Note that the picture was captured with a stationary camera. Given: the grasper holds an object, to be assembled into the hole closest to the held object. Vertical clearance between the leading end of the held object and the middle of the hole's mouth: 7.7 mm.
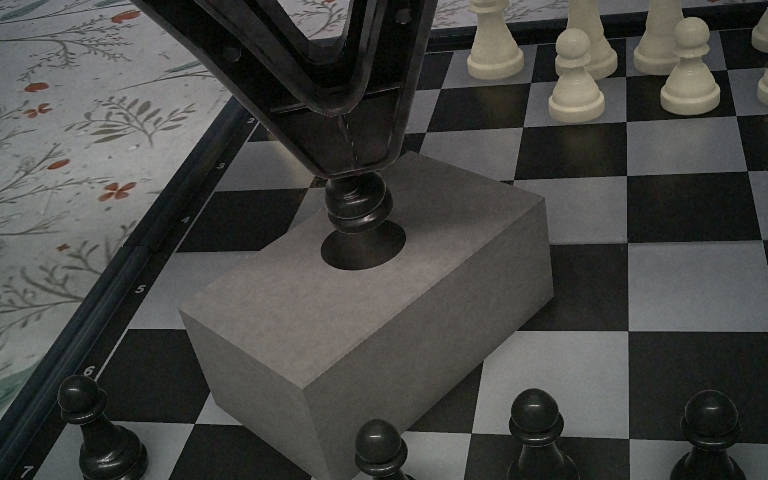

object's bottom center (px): [362, 211]
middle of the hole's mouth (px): [363, 243]
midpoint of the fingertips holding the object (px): [343, 146]
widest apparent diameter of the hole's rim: 87 px
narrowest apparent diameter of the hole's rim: 49 px
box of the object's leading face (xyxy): [331, 189, 394, 235]
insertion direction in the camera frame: [0.18, 0.81, 0.57]
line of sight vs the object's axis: 53°
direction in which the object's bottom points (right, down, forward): [0.30, 0.71, 0.63]
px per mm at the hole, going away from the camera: 3.0
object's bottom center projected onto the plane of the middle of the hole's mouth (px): [370, 245]
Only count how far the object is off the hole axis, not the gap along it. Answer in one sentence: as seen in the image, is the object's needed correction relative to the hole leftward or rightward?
Its needed correction is leftward.
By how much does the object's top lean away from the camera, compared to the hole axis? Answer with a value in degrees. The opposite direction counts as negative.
-5
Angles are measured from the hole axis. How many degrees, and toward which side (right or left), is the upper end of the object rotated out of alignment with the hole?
8° to the left
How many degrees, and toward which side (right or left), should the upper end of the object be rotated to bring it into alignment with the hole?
8° to the right
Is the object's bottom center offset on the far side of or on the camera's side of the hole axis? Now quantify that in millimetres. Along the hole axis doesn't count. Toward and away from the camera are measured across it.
1.2 mm to the camera's side
